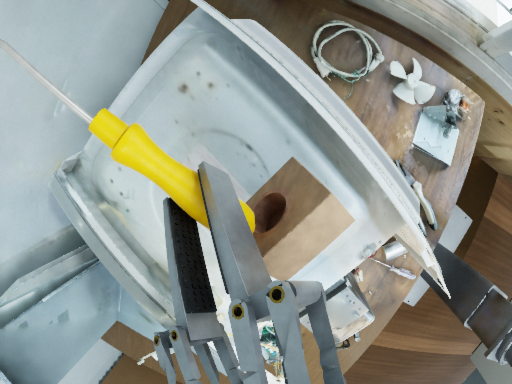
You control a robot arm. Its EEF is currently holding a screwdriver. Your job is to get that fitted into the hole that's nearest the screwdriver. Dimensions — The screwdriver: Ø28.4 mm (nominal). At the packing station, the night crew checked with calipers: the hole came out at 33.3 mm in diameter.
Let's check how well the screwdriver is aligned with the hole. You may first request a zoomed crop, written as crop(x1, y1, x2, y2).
crop(130, 130, 360, 360)
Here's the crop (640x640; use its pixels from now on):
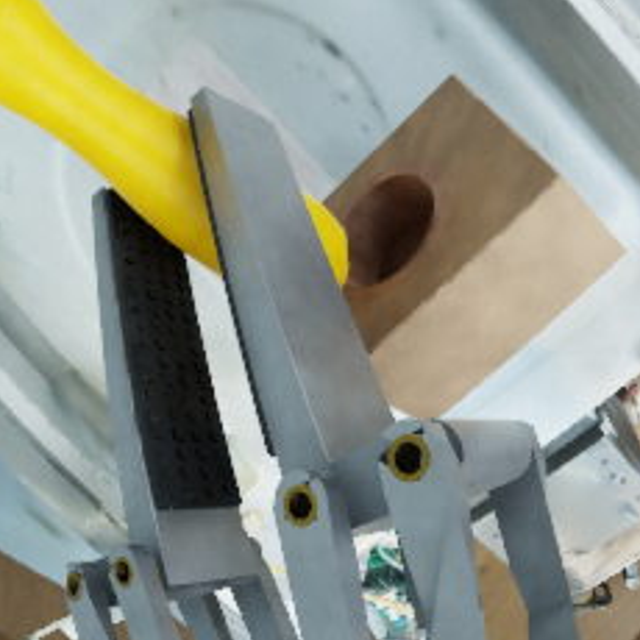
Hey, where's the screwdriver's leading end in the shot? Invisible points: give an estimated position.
[328, 278]
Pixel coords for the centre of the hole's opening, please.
[381, 228]
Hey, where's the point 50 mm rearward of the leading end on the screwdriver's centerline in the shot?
[170, 171]
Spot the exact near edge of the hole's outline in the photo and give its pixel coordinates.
[417, 250]
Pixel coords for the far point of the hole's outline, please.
[350, 210]
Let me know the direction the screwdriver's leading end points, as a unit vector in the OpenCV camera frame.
[0.68, 0.54, 0.50]
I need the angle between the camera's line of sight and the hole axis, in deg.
53.2°
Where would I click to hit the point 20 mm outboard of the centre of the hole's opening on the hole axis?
[328, 188]
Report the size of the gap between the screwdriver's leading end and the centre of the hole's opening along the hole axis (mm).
4 mm
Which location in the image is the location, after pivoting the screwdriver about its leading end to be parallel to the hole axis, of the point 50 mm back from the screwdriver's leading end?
[171, 174]
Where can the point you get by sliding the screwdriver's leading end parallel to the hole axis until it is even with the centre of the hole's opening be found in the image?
[339, 286]
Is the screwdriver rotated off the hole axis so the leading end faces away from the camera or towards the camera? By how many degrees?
Towards, 2.0°
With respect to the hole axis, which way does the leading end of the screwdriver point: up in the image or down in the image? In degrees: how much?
Down, 0.2°
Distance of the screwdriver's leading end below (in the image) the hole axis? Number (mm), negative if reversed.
18
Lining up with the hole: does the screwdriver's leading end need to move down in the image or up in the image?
Up
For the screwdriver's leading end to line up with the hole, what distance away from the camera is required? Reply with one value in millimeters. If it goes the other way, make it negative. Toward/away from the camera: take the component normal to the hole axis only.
-1
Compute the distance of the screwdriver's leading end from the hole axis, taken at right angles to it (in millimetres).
18 mm
